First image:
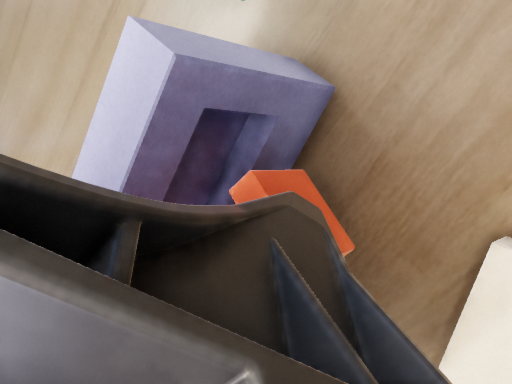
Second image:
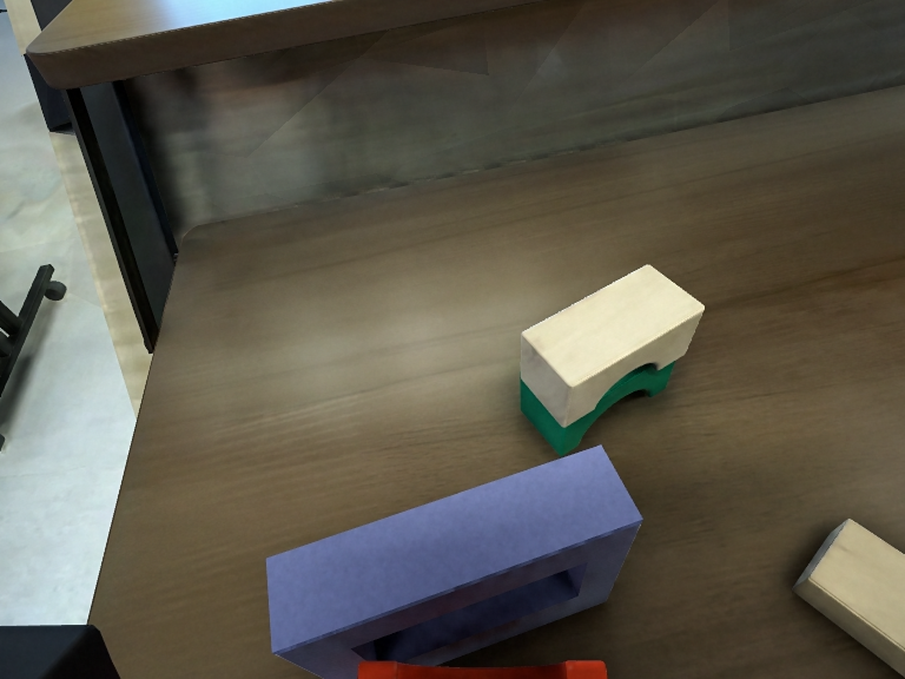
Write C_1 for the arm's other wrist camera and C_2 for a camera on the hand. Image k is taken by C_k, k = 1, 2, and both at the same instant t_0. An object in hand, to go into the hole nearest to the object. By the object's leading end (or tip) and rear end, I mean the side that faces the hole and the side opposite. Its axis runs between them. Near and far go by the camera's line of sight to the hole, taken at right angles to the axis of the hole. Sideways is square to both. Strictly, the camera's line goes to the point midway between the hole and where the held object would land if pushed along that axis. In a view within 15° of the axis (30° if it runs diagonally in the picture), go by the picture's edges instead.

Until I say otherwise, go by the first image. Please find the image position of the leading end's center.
x=215, y=226
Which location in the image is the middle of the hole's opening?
x=203, y=198
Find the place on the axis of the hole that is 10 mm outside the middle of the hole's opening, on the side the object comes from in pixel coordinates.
x=221, y=216
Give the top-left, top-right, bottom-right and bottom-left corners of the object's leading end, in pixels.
x=129, y=283, x=250, y=168, x=303, y=168, x=189, y=268
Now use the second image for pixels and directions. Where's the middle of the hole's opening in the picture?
x=476, y=619
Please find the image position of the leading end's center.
x=480, y=665
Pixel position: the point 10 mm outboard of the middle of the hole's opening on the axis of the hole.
x=488, y=658
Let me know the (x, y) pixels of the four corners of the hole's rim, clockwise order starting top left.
x=350, y=648, x=588, y=561, x=578, y=596, x=379, y=670
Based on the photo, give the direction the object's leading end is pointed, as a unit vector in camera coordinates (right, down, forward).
[0.01, -0.80, 0.60]
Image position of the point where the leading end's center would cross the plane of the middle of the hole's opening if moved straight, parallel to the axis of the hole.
x=467, y=620
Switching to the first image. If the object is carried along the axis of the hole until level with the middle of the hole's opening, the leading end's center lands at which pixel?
x=194, y=204
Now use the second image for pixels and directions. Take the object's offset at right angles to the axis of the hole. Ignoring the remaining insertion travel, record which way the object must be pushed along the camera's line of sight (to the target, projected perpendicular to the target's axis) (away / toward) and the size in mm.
Away, 2.4 mm
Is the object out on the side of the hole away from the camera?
No
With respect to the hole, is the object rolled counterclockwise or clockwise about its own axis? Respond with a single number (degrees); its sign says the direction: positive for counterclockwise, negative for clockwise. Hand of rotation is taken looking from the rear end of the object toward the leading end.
-4
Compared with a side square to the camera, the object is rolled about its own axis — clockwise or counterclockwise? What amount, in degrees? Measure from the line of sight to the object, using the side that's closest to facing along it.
Clockwise, 1 degree
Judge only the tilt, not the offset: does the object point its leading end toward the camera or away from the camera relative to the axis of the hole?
Toward
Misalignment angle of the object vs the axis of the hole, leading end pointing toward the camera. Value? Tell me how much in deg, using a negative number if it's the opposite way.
+4
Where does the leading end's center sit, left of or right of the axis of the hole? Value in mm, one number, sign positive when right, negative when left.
-2.7
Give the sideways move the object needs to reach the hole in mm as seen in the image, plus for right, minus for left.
+2.7 mm
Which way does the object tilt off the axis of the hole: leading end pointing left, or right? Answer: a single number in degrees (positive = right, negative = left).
+18
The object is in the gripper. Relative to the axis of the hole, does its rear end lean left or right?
Left
